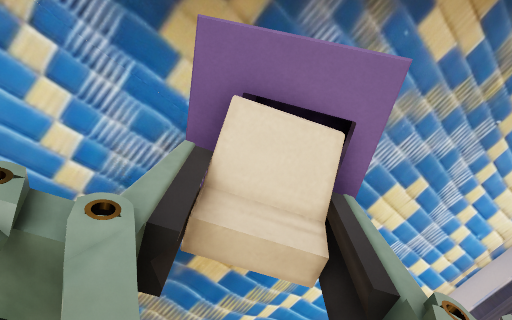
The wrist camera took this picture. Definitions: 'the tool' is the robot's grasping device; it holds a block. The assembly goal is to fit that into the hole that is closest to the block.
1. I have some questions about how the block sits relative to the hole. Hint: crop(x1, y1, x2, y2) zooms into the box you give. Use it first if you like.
crop(130, 50, 370, 290)
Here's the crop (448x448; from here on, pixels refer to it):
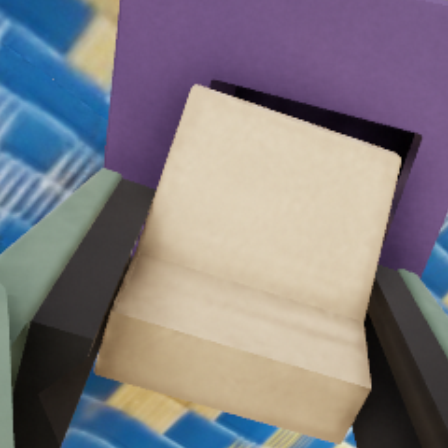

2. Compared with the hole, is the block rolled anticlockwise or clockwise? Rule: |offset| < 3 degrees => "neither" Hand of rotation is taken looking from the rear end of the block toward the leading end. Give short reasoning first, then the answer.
Across its leading end, its midline runs from (164, 182) to (355, 244)
Matched to the hole, that would run from (161, 193) to (359, 234)
So it's rolled about 7° clockwise
=> Clockwise

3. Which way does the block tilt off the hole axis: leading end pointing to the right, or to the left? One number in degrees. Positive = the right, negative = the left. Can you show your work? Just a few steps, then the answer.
Leading end at (261, 214)
30 mm back along its center line: (263, 277)
If it were straight, that would be at (219, 271)
The difference has a component of 42.9 px to the right
At about 5.28 px/mm, that's 42.9 / 5.28 = 8.1 mm
Its rear end leans asin(8.1 / 30) = 16° that way, so its leading end points to the left
=> -16

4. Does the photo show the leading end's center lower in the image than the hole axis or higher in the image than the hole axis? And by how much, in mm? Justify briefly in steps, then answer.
Leading end at (261, 214), hole at (286, 203)
Gap along the axis ≈ 9.9 mm
Pushed straight in, it lands at (271, 200)
Its miss has a component of 1.9 px toward the top of the picture
Scale that way ≈ 3.7 px/mm
Offset = 1.9 / 3.7 = 0.5 mm
=> Higher, 0.5 mm

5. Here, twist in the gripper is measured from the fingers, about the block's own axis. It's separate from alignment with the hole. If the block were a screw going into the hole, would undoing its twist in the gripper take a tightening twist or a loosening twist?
It would take a tightening twist of 2 degrees.

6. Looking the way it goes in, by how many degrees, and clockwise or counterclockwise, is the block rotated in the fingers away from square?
It's rotated 2° counterclockwise away from square.

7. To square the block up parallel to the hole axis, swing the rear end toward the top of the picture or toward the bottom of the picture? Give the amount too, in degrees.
Up, 1 degree

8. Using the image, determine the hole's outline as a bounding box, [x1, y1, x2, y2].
[179, 78, 423, 319]

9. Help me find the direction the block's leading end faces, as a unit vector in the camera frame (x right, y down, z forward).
[0.03, -0.37, 0.93]
